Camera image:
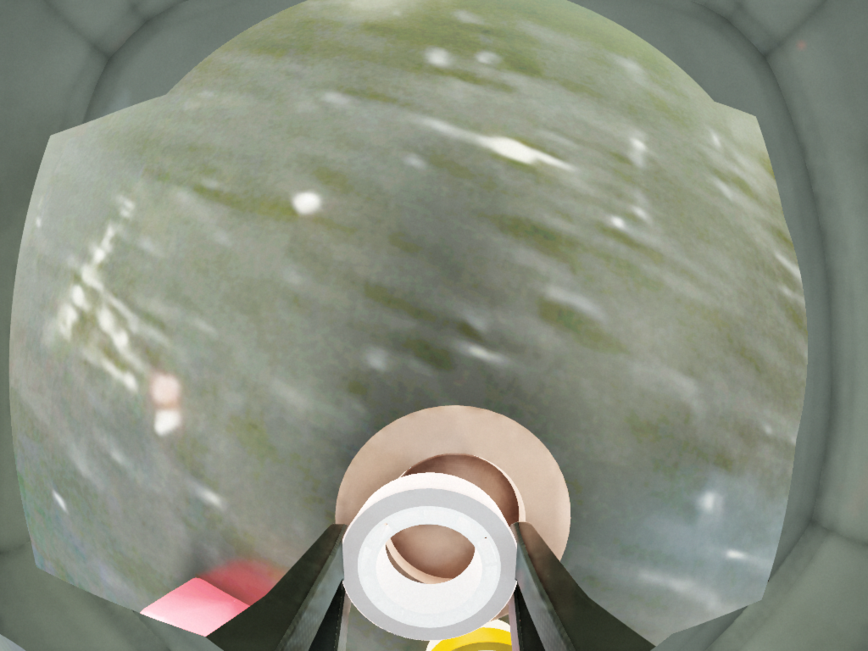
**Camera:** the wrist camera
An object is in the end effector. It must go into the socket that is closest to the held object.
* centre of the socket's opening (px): [454, 523]
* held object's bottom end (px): [430, 545]
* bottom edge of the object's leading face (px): [430, 609]
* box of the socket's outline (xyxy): [381, 453, 525, 588]
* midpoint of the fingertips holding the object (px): [429, 539]
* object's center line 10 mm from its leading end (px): [429, 559]
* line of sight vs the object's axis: 22°
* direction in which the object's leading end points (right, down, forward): [0.01, 0.18, 0.98]
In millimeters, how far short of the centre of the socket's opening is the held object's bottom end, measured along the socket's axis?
Unclear from nearly end-on: probably 5 to 19 mm. A look from the side would settle it.
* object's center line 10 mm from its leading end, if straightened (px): [429, 555]
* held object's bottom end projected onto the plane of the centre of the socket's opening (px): [431, 534]
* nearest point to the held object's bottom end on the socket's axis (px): [456, 532]
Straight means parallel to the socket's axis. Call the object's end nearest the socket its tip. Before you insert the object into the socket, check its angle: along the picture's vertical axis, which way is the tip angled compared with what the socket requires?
Up
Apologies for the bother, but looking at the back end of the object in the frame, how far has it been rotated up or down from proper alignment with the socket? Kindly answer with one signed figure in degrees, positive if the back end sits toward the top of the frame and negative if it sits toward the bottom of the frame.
-7°
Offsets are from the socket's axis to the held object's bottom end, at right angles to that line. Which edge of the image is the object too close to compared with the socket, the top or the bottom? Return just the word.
bottom
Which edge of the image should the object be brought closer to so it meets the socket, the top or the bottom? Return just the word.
top
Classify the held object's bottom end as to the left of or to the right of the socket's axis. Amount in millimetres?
7.2 mm left
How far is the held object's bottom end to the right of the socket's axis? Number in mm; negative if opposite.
-7.2
